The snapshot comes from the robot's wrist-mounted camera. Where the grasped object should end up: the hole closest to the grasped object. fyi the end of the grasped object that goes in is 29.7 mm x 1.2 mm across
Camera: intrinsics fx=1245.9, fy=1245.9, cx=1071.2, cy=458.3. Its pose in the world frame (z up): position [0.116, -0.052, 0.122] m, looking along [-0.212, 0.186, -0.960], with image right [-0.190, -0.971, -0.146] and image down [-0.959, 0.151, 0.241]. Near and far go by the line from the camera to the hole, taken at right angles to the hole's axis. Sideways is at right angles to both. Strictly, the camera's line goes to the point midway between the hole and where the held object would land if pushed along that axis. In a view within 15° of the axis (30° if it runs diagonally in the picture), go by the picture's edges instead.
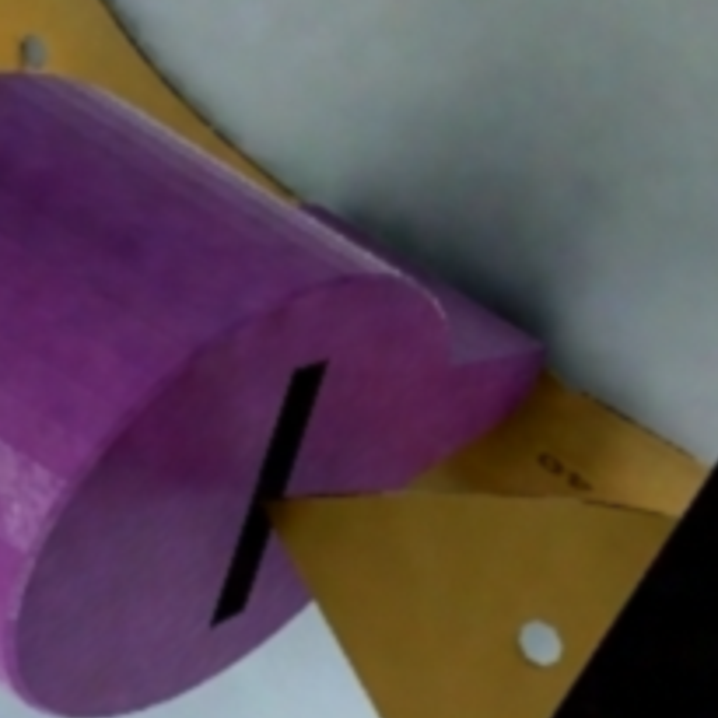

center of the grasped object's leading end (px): (263, 498)
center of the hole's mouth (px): (267, 498)
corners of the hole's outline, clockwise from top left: (293, 370), (329, 358), (244, 610), (209, 628)
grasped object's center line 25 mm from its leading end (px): (479, 637)
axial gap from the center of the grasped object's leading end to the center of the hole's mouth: 1.7 mm
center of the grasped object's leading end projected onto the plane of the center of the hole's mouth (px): (249, 489)
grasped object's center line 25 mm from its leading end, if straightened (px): (481, 634)
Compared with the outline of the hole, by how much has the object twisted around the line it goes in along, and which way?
Clockwise, 8°.
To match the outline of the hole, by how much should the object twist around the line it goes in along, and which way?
Anticlockwise, 8°.
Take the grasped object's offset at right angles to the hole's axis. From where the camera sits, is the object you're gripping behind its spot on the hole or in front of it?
In front
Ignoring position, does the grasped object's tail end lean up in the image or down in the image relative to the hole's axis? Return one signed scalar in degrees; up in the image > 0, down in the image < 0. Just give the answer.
-1
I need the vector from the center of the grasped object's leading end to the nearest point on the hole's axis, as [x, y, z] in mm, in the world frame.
[-1.6, 1.4, -3.3]
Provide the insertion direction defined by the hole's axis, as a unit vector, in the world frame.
[0.67, 0.74, 0.00]
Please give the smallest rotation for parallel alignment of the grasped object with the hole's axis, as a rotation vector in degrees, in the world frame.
[0, 0, 1]
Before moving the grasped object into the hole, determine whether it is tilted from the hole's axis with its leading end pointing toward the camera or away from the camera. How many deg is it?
toward, 1°
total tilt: 1°
